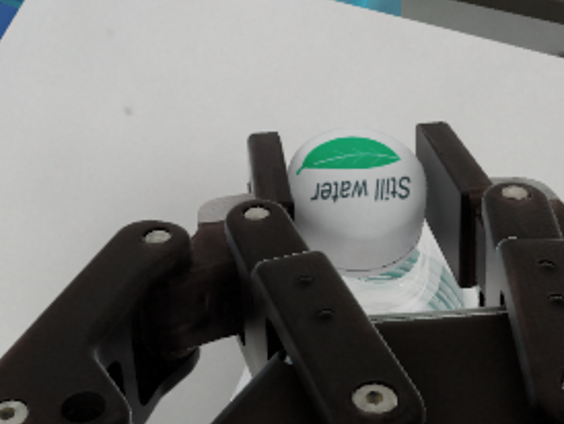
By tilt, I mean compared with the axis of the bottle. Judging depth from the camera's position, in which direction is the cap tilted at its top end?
Away from the camera's position
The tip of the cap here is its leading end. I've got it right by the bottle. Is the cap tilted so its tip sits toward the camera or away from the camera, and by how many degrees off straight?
Tip toward the camera, 14.0°
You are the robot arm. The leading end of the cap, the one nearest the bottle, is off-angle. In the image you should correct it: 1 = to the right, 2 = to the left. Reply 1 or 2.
1
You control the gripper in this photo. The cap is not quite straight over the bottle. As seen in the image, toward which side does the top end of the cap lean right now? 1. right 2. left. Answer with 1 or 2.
1
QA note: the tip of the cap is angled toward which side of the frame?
Left
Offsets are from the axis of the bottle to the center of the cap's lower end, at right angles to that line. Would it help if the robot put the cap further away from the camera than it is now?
No
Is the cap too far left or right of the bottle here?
left
